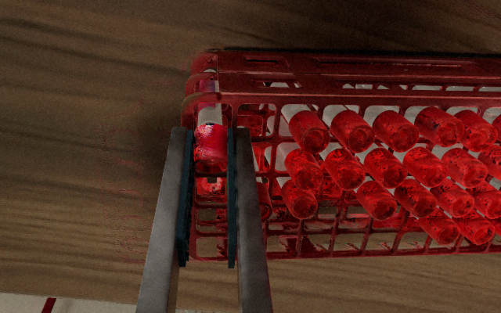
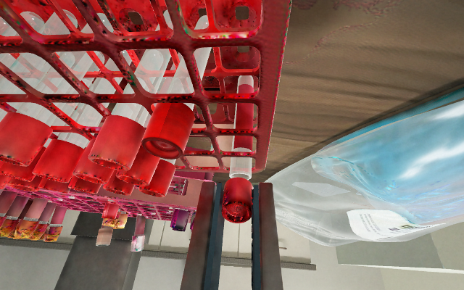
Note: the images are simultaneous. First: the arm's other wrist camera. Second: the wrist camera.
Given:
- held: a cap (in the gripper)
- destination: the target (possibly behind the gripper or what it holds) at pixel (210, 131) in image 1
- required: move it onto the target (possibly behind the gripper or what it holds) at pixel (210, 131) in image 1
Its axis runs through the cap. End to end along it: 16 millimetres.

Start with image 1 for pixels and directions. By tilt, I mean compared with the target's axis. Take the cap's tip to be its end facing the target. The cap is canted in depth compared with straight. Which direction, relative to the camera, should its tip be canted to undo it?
Away from the camera

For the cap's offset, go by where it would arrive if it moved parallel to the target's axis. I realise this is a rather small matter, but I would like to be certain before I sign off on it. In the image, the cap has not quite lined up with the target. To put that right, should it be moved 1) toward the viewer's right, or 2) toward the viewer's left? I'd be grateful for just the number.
2

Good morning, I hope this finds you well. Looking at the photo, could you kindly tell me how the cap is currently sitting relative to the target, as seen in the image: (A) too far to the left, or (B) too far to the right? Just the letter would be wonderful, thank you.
B

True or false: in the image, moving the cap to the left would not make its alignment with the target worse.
True

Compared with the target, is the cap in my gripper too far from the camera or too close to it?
It's too close to the camera.

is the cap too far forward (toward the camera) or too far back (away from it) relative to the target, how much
too far forward, 2 mm

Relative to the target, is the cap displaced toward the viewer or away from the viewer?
Toward the viewer
